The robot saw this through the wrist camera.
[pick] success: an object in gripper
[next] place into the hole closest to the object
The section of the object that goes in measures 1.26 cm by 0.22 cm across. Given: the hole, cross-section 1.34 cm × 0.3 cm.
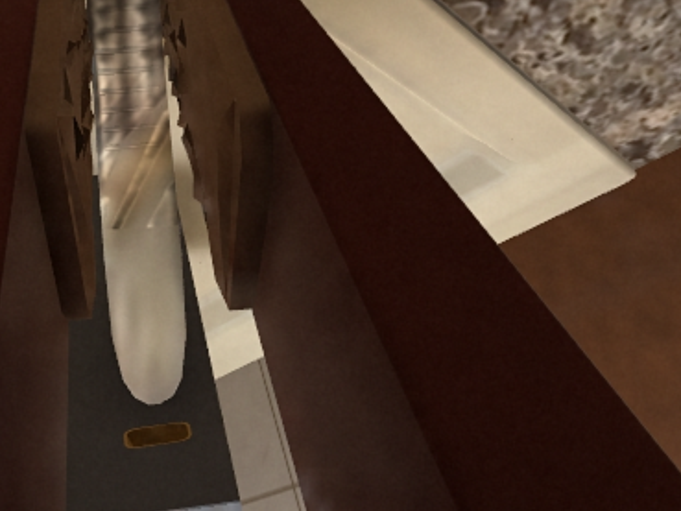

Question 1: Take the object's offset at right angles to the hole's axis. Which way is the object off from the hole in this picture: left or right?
right
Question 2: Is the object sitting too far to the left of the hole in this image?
No
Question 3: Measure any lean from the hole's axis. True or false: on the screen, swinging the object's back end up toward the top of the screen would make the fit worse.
True
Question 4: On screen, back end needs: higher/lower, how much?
Lower, 18°
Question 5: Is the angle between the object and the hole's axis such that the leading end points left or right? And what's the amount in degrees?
Left, 6 degrees
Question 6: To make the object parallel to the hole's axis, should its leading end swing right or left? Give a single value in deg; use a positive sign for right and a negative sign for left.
6
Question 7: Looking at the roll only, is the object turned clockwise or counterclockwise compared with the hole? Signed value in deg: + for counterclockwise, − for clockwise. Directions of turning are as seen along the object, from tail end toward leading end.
-3
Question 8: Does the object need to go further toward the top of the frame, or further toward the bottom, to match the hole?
Further toward the top
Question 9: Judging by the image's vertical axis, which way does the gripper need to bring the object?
Up
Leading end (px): [153, 400]
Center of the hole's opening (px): [157, 434]
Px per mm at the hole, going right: 4.6
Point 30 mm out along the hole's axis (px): [135, 388]
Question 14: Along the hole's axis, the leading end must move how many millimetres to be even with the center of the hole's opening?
Can't tell exactly from nearly end-on: about 24 to 40 mm. A look from the side would settle it.
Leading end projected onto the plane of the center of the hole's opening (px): [173, 445]
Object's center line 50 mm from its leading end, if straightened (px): [99, 272]
